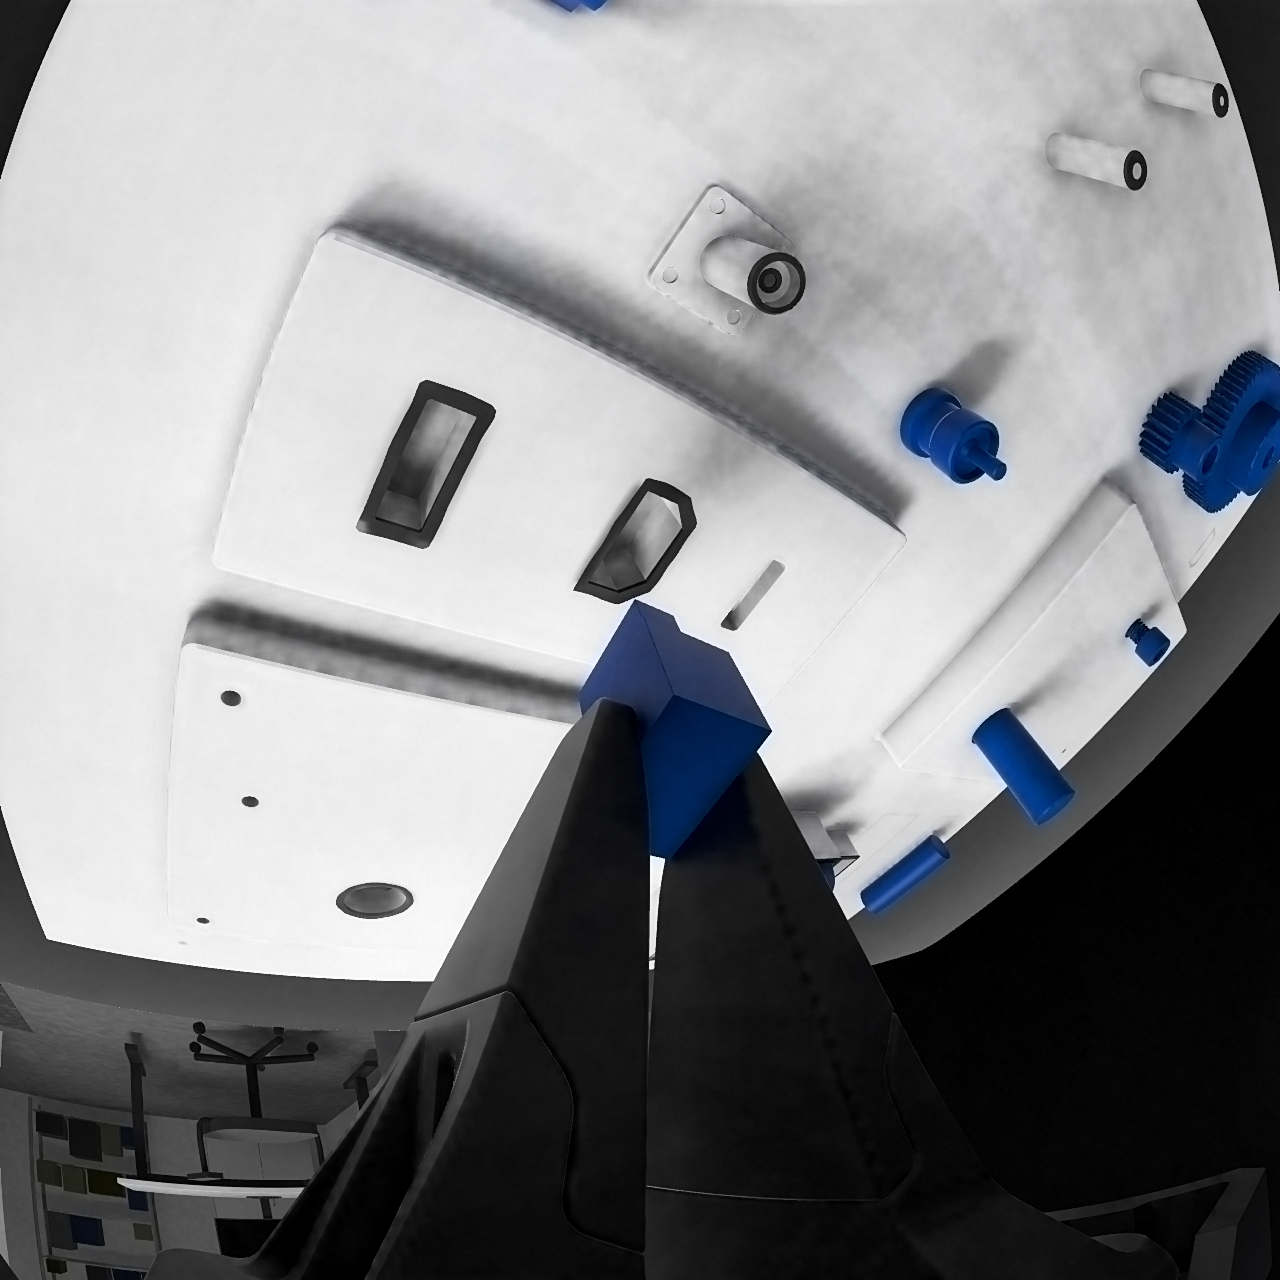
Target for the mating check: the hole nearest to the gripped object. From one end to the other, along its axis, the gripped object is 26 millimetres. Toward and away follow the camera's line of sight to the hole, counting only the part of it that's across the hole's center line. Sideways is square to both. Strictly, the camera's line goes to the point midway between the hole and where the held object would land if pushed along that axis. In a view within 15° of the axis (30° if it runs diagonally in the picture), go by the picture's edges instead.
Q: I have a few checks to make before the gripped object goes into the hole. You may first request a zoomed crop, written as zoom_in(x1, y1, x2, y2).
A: zoom_in(300, 390, 880, 970)
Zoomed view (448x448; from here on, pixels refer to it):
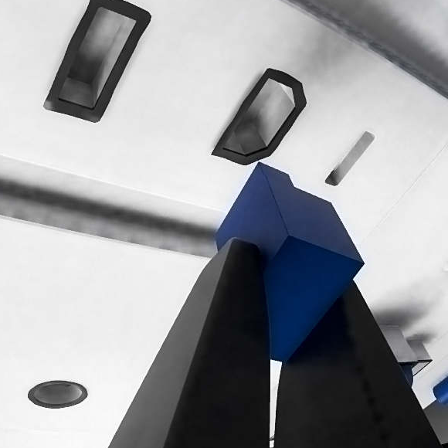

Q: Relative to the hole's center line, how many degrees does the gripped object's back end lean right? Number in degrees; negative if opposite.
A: -3

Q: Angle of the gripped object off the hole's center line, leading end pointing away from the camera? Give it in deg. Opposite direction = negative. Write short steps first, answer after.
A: If it were straight, the gripped object would be seen about 48° from end-on
It's seen about 34° from end-on
Its back end leans 48 - 34 = 14° towards the camera, so its leading end points away from the camera
=> 14

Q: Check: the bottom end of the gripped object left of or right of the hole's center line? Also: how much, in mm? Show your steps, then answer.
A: Leading end at (255, 207), hole at (263, 121)
Gap along the axis ≈ 21.0 mm
Pushed straight in, it lands at (224, 139)
Its miss has a component of 43.0 px left
Scale that way ≈ 4.81 px/mm
Offset = 43.0 / 4.81 = 8.9 mm
=> Left, 8.9 mm

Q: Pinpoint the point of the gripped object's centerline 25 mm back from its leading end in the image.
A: (286, 303)

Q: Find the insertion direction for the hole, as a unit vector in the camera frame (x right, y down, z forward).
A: [-0.32, -0.65, 0.69]

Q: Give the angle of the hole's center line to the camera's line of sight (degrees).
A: 39°

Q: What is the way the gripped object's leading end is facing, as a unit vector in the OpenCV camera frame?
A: [-0.18, -0.50, 0.85]

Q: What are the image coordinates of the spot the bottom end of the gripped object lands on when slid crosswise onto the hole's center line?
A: (301, 186)
